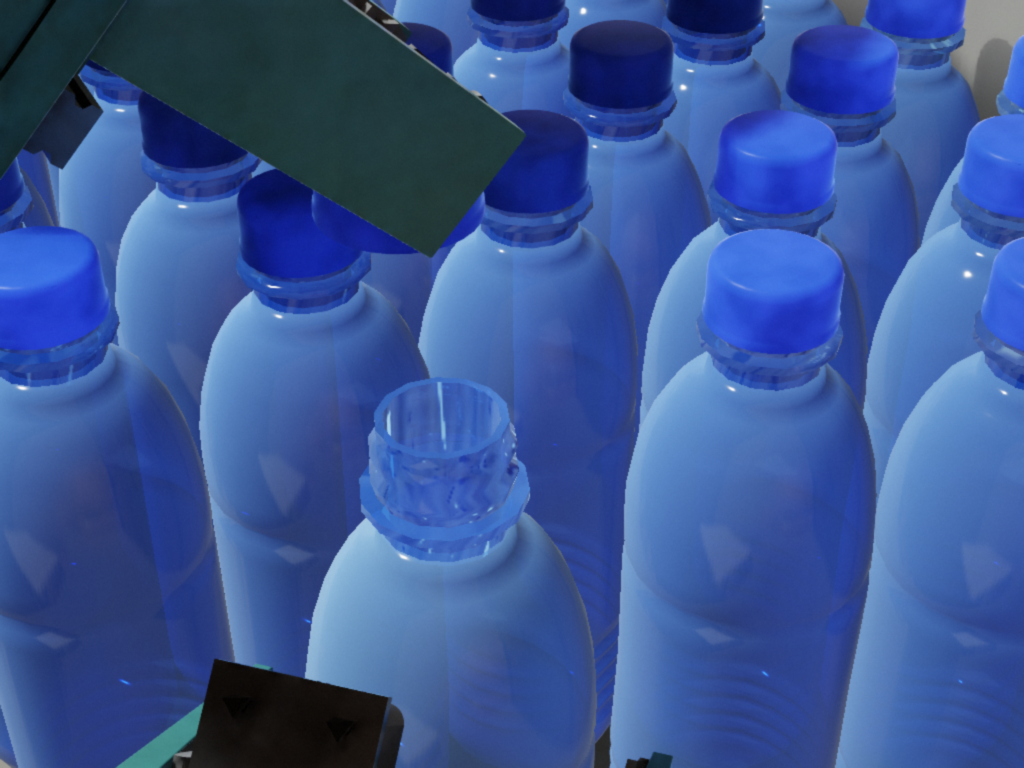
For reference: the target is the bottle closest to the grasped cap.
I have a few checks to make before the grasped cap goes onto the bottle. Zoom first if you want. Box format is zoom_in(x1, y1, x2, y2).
zoom_in(180, 120, 620, 560)
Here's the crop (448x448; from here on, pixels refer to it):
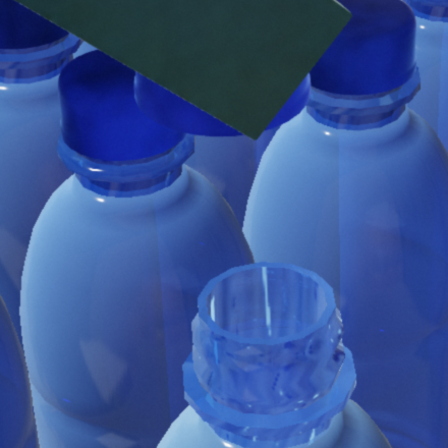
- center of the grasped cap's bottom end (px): [222, 90]
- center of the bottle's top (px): [266, 301]
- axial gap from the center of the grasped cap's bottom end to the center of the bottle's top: 36.4 mm
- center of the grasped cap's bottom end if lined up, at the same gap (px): [260, 120]
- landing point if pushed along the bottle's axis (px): [232, 269]

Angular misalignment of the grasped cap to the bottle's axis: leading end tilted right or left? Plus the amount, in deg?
left, 1 degree

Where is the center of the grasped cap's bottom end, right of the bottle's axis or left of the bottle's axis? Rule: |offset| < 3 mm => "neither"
left

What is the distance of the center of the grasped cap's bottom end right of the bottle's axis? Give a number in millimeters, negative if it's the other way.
-5.9

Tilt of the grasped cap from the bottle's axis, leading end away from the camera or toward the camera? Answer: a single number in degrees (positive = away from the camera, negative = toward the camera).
1

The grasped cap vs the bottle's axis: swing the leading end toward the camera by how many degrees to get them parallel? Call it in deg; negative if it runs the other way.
1

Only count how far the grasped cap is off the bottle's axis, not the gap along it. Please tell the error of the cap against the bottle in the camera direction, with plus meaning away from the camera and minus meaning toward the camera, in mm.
+10.2 mm

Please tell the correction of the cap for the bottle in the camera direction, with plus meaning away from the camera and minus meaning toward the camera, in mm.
-10.2 mm
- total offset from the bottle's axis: 11.8 mm
